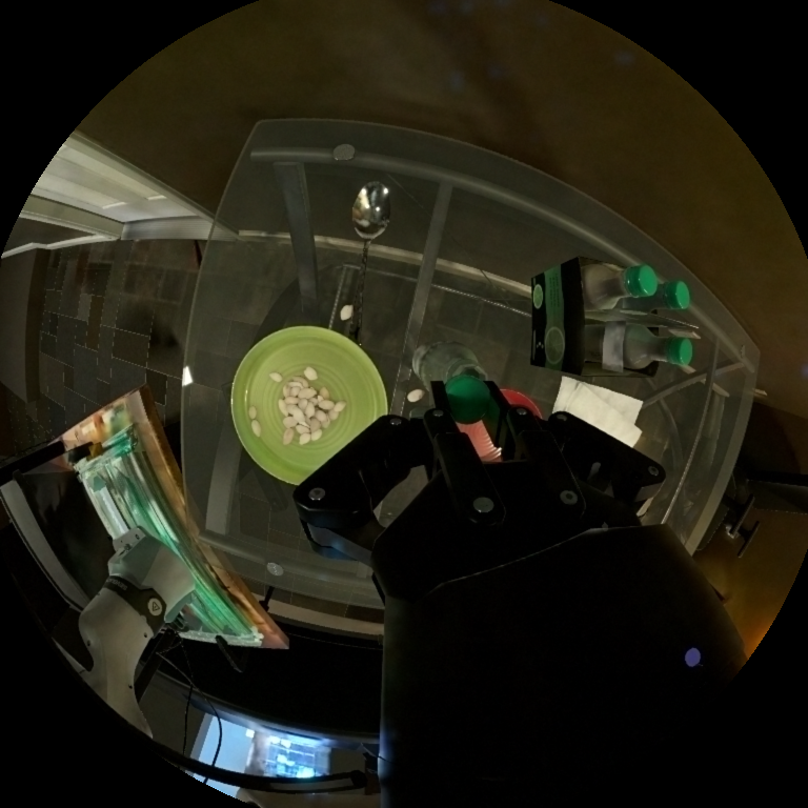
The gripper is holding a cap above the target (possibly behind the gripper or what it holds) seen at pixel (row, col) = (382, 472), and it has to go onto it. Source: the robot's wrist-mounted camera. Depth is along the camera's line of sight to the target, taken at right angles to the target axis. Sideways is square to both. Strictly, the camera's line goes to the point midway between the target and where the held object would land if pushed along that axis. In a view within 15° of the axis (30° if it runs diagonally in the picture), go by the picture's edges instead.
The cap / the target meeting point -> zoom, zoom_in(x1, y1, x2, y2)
zoom_in(390, 330, 500, 440)
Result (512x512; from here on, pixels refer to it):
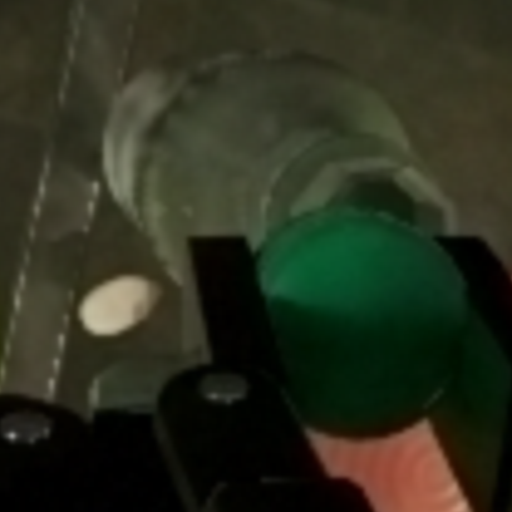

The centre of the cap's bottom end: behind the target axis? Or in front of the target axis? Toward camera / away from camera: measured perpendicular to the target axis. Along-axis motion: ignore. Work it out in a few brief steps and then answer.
Leading end at [339, 309], target at [386, 242]
Gap along the axis ≈ 10.0 mm
Pushed straight on, it lands at [320, 294]
Its miss has a component of 29.5 px toward the viewer
Scale that way ≈ 7.43 px/mm
Offset = 29.5 / 7.43 = 4.0 mm
Final answer: In front

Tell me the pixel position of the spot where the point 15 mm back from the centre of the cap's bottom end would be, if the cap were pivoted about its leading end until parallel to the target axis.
[372, 334]
